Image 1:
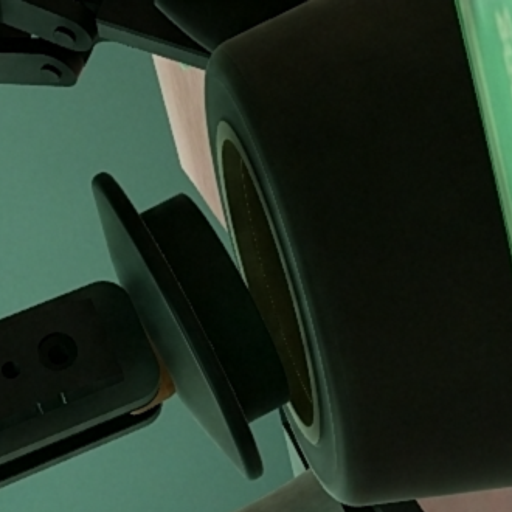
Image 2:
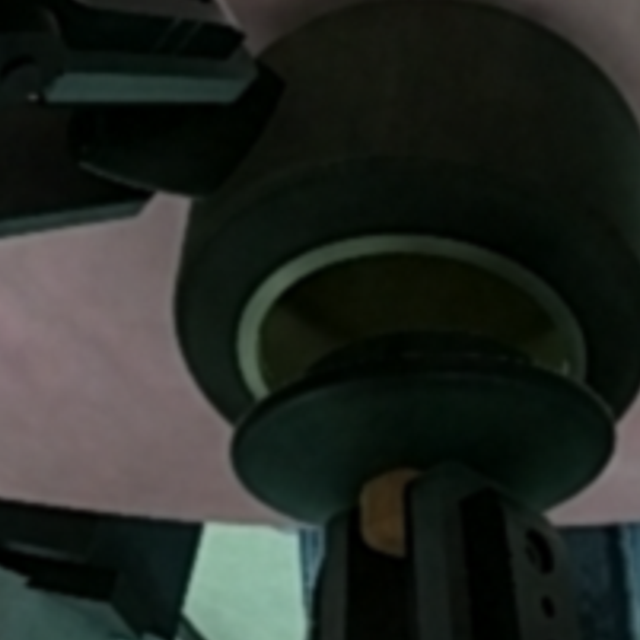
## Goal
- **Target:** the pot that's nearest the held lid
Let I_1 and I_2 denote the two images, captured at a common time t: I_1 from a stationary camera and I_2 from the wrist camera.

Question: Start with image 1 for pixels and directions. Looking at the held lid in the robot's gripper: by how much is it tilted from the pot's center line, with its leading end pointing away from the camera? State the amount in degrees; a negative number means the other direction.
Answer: +1
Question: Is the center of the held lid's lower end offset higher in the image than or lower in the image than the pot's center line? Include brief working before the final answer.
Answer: Leading end at [235, 297], pot at [265, 284]
Gap along the axis ≈ 6.2 mm
Pushed straight in, it lands at [268, 288]
Its miss has a component of 4.3 px toward the bottom of the picture
Scale that way ≈ 5.56 px/mm
Offset = 4.3 / 5.56 = 0.8 mm
So: Lower
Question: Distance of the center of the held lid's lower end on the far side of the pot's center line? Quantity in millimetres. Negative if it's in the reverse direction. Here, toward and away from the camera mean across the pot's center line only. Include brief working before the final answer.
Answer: Image 1: leading end at [235, 297], pot at [265, 284]
Image 2: leading end at [420, 401], pot at [410, 373]
Let g be the gap along the axis, d the offset away from image 1's camera, and s the offset downward in image 1
s ≈ 0.8 mm
In image 1 it looks 5.9 mm out along the axis: 0.99 g + 0.13 d = 5.9
In image 2 it looks 2.2 mm across the axis (right is positive): -0.87 d + 0.5 s = 2.2
Solving: g = 6.2 mm, d = -2.1 mm
So: -2.1
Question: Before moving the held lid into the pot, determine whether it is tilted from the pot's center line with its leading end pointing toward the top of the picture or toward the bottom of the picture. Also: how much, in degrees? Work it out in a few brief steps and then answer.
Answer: Leading end at [235, 297]
10 mm back along its center line: [185, 323]
If it were straight, that would be at [181, 313]
The difference has a component of 11.0 px toward the bottom of the picture
At about 5.61 px/mm, that's 11.0 / 5.61 = 2.0 mm
Its rear end leans asin(2.0 / 10) = 12° that way, so its leading end points toward the top of the picture
So: Up, 12°
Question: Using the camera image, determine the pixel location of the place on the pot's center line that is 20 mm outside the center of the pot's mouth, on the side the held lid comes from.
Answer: [159, 315]
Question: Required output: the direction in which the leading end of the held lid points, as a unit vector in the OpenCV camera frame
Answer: [0.88, -0.46, 0.08]
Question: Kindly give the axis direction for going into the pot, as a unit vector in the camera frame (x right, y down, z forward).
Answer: [0.96, -0.28, 0.07]
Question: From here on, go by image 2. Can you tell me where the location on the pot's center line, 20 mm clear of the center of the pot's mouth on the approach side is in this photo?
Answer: [401, 469]
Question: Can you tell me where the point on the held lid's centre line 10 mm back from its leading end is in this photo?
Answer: [423, 455]
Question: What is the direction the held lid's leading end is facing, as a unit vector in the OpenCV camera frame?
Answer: [-0.06, -0.74, 0.67]
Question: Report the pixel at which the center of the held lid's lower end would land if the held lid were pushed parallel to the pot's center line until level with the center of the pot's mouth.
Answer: [422, 373]
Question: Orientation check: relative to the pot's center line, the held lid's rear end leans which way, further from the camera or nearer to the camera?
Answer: Further
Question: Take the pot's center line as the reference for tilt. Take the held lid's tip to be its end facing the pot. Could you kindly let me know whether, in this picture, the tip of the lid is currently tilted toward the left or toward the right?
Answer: The tip is tilted toward the left.
